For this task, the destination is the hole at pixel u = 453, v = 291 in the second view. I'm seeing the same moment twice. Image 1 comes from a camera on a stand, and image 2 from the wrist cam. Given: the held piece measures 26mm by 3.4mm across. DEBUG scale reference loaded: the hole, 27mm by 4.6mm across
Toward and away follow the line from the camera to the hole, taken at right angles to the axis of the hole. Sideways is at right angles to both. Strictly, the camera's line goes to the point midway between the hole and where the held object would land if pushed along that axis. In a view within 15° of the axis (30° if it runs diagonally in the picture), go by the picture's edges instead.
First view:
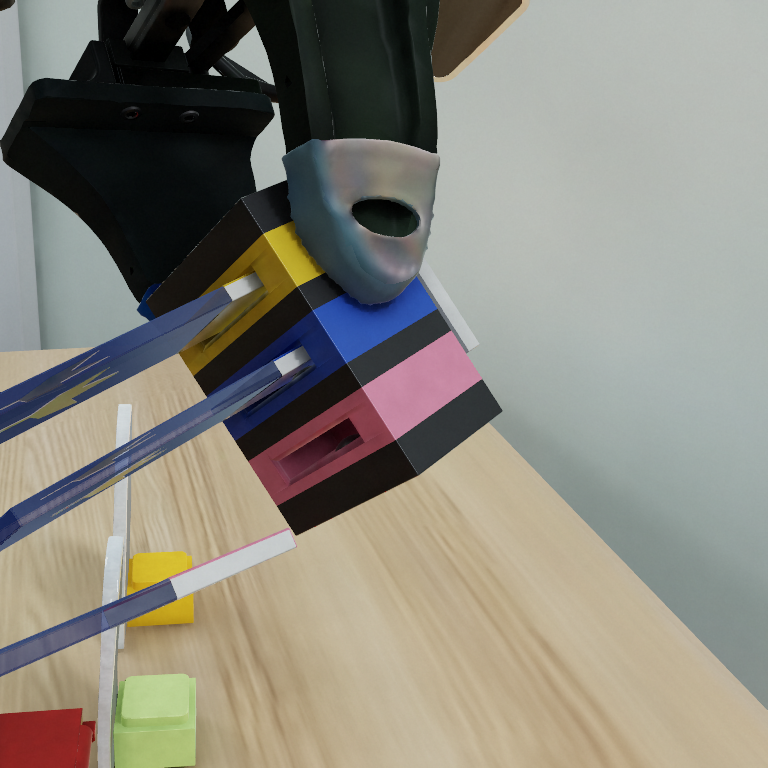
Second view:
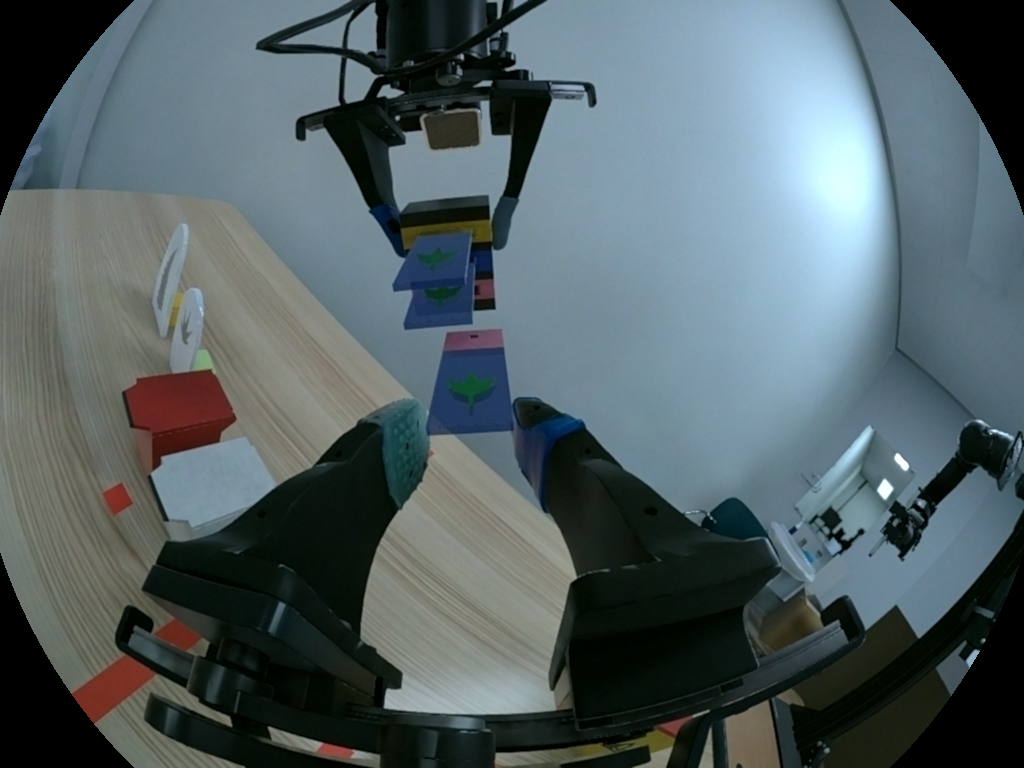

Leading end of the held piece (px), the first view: [254, 554]
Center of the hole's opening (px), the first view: [316, 450]
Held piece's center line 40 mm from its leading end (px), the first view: [25, 653]
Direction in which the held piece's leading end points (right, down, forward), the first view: [0.72, -0.24, 0.65]
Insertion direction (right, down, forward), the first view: [0.64, -0.41, 0.65]
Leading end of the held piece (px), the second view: [474, 333]
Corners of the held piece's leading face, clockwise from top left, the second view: [446, 331], [502, 328], [502, 335], [447, 338]
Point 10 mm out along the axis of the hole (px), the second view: [451, 300]
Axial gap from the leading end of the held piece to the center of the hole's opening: 0.0296 m
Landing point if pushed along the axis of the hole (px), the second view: [475, 303]
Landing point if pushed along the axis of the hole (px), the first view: [371, 470]
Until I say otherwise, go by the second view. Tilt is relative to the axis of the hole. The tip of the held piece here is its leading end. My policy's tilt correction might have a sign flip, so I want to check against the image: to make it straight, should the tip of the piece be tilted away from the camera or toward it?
The tip should be tilted toward the camera.
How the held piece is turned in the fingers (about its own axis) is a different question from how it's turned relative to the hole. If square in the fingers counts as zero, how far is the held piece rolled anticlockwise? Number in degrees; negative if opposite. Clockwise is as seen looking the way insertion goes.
0.3
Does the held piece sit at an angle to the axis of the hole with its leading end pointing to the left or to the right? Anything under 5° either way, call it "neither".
neither
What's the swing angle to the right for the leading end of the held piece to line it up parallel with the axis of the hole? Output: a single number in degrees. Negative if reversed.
-1.0
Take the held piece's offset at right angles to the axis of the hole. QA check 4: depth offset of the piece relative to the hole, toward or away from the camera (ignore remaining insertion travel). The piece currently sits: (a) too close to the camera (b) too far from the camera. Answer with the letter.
b
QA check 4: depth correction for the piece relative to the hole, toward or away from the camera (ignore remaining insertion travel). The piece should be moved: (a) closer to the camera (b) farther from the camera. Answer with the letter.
a
